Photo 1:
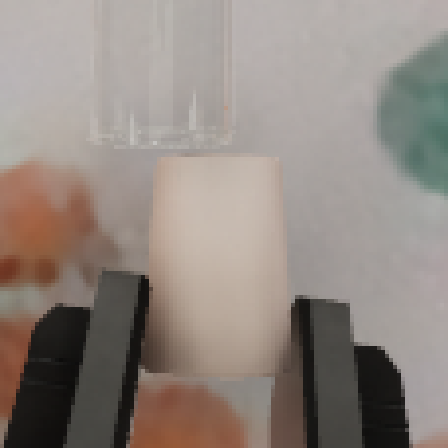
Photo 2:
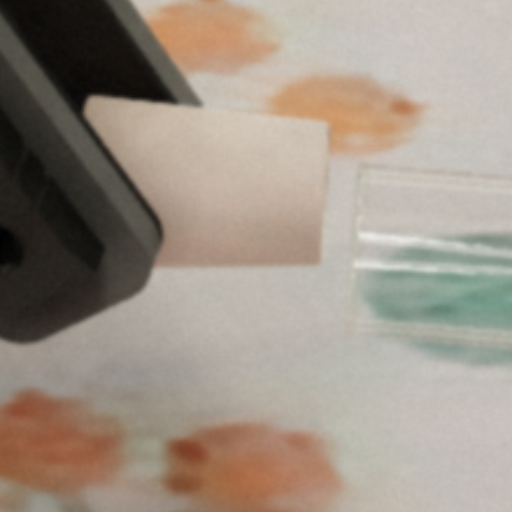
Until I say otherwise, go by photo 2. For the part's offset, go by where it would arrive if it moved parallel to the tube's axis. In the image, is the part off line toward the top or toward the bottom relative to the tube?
Toward the top
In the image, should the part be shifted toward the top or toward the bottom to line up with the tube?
Toward the bottom
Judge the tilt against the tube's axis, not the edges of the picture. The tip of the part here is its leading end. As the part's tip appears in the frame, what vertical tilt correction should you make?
Tip tilted down
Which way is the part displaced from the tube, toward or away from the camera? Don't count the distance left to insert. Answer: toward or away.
toward
